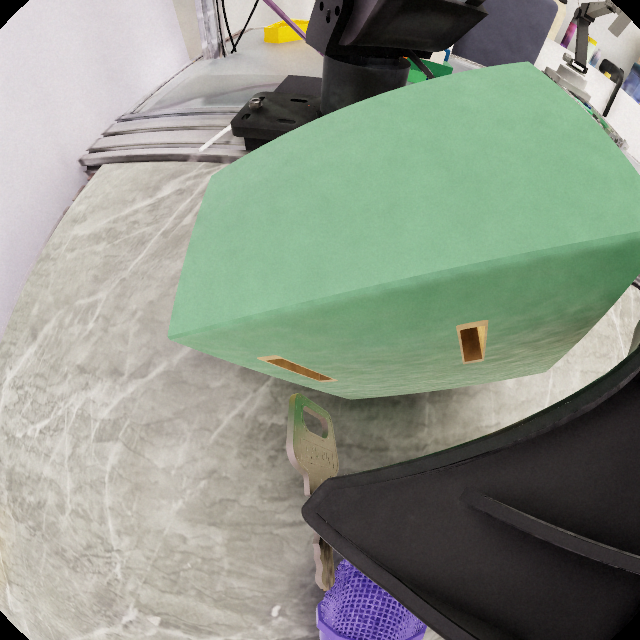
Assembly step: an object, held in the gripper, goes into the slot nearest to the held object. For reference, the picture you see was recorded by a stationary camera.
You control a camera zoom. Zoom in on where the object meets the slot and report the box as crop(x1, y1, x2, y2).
crop(110, 260, 460, 610)
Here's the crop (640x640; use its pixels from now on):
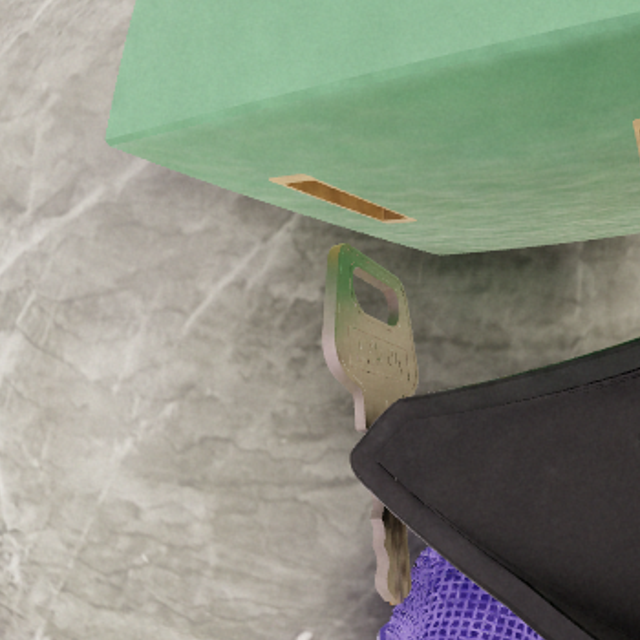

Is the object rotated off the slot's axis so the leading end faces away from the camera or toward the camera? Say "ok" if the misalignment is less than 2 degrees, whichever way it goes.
Away

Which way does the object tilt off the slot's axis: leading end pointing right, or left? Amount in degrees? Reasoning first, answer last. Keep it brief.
Leading end at (369, 262)
50 mm back along its center line: (395, 594)
If it were straight, that would be at (367, 566)
The difference has a component of 23.8 px right
At about 7.11 px/mm, that's 23.8 / 7.11 = 3.3 mm
Its rear end leans asin(3.3 / 50) = 4° that way, so its leading end points left
Answer: Left, 4 degrees

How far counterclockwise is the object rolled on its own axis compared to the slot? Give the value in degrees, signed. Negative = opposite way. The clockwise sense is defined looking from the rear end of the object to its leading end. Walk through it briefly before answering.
Across its leading end, its midline runs from (363, 264) to (375, 261)
Matched to the slot, that would run from (364, 264) to (375, 260)
So it's rolled about 2° clockwise
Answer: -2

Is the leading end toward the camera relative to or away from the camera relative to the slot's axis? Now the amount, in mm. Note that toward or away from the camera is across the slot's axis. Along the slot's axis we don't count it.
Toward, 0.7 mm

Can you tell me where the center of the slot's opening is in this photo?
(353, 203)

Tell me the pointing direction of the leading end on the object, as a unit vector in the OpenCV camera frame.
[-0.07, -0.77, 0.63]

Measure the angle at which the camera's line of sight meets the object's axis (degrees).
67 degrees

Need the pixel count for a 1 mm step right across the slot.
6.2

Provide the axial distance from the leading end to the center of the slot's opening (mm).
9.5 mm

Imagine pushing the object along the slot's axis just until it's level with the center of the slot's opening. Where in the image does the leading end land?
(370, 203)

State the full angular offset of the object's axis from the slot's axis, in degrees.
17 degrees

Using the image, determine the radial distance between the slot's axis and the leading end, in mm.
2.8 mm
